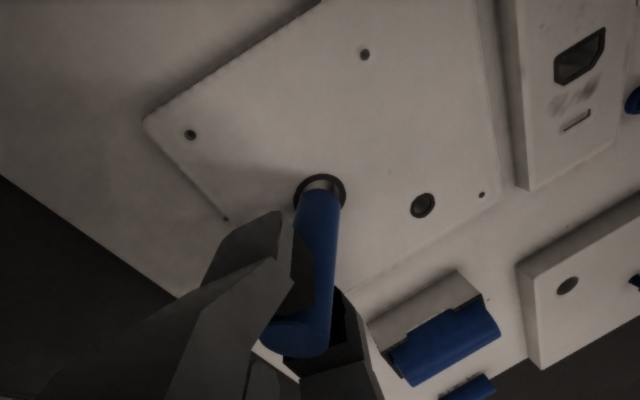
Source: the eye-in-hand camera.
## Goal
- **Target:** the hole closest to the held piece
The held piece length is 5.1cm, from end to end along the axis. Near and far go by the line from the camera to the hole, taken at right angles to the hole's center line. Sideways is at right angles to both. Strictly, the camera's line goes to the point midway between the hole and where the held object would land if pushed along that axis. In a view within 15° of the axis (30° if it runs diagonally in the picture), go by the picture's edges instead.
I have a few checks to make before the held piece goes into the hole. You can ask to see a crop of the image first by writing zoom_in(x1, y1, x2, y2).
zoom_in(260, 140, 460, 340)
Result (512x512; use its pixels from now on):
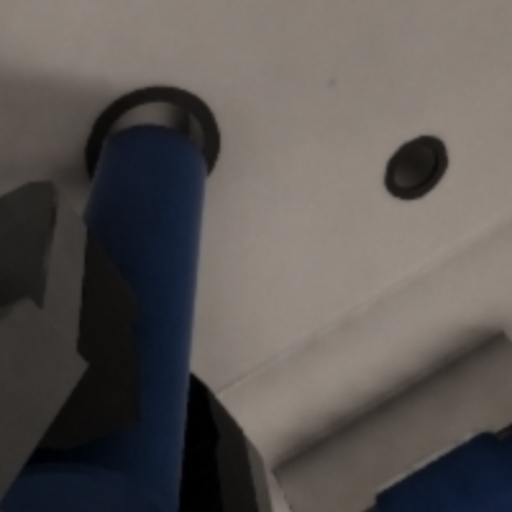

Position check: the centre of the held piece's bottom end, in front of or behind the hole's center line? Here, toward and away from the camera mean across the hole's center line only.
in front

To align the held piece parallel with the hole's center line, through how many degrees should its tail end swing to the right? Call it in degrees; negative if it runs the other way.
22

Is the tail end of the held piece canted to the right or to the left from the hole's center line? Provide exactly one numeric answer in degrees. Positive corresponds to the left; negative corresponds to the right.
22

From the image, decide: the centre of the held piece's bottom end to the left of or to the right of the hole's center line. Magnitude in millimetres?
left, 1.3 mm

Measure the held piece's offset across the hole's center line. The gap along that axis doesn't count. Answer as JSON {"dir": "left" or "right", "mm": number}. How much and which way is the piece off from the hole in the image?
{"dir": "left", "mm": 1.3}
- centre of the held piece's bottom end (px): (152, 167)
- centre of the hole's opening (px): (154, 151)
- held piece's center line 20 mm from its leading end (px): (133, 263)
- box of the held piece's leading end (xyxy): [100, 121, 206, 208]
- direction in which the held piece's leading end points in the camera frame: [0.12, -0.58, 0.81]
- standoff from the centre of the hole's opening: 5.4 mm
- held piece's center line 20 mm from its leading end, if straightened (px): (191, 242)
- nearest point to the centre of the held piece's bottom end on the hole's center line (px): (162, 167)
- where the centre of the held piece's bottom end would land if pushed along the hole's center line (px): (144, 151)
